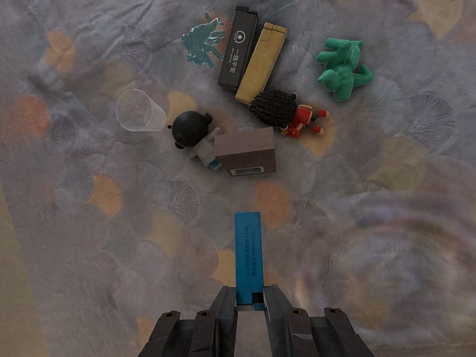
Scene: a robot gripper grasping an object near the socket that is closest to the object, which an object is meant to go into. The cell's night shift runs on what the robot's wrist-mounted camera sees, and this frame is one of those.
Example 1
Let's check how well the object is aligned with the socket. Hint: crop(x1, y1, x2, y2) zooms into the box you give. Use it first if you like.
crop(120, 140, 320, 340)
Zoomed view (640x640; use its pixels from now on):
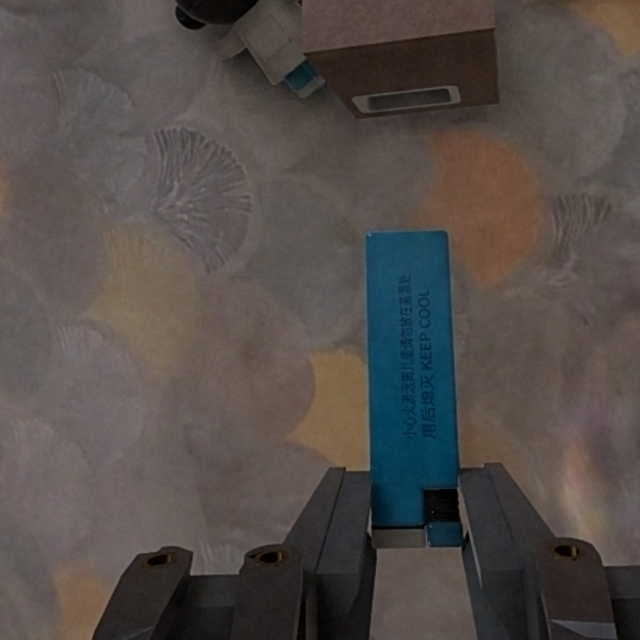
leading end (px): (406, 231)
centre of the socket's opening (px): (407, 100)
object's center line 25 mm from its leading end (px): (409, 322)
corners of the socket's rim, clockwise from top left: (359, 97), (447, 87), (452, 102), (369, 111)
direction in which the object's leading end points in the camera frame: [-0.03, -0.98, 0.21]
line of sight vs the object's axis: 88°
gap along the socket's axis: 35.6 mm
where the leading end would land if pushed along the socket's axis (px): (399, 113)
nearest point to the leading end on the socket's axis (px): (414, 225)
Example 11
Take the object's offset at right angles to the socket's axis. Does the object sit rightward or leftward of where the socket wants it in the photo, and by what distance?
Leftward, 2.4 mm
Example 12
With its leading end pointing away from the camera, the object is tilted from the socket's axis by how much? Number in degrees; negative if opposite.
-5
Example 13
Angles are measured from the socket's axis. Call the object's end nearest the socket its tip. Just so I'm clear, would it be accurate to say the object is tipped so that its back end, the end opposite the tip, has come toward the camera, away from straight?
No
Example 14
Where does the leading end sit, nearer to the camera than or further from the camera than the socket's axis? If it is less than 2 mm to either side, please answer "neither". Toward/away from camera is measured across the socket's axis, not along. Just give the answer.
further
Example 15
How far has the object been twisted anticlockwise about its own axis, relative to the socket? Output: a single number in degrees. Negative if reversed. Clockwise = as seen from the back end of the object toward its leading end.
-9
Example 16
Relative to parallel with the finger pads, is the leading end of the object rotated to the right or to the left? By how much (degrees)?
1° right
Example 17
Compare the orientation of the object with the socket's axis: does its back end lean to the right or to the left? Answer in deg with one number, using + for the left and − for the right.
1
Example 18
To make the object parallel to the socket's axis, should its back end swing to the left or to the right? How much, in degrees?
1° right
